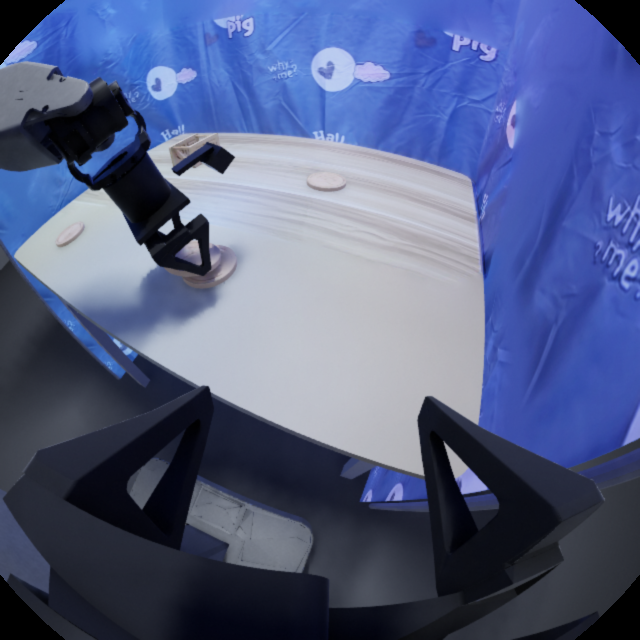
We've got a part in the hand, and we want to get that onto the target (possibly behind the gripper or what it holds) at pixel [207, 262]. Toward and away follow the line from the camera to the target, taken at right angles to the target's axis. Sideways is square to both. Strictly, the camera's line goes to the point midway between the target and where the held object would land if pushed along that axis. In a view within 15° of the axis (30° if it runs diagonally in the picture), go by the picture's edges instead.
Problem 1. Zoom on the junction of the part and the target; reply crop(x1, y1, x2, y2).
crop(140, 190, 300, 350)
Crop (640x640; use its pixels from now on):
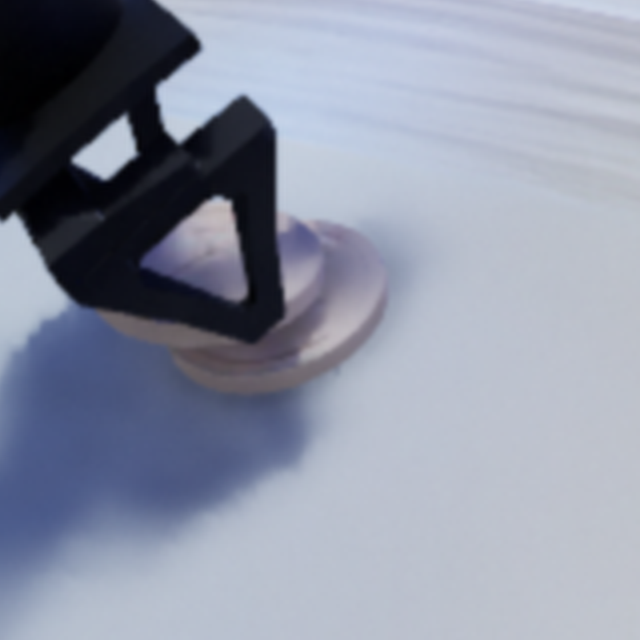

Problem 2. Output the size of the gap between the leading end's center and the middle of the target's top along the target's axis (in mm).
11.7 mm

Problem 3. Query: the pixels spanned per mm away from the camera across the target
1.8

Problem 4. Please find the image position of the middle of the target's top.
[271, 291]

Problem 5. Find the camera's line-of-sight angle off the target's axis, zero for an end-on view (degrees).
51 degrees

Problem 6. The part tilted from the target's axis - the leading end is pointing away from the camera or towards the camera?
towards

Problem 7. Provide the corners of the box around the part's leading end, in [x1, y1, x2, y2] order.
[91, 222, 323, 348]

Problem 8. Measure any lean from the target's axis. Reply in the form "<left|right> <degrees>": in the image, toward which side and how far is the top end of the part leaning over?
right 14

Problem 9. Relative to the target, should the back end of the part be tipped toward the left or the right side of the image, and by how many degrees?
Toward the left side, 14 degrees

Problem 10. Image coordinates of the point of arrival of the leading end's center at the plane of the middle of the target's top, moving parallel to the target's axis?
[216, 305]

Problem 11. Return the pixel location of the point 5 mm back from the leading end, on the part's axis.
[206, 266]

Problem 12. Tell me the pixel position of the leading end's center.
[207, 279]
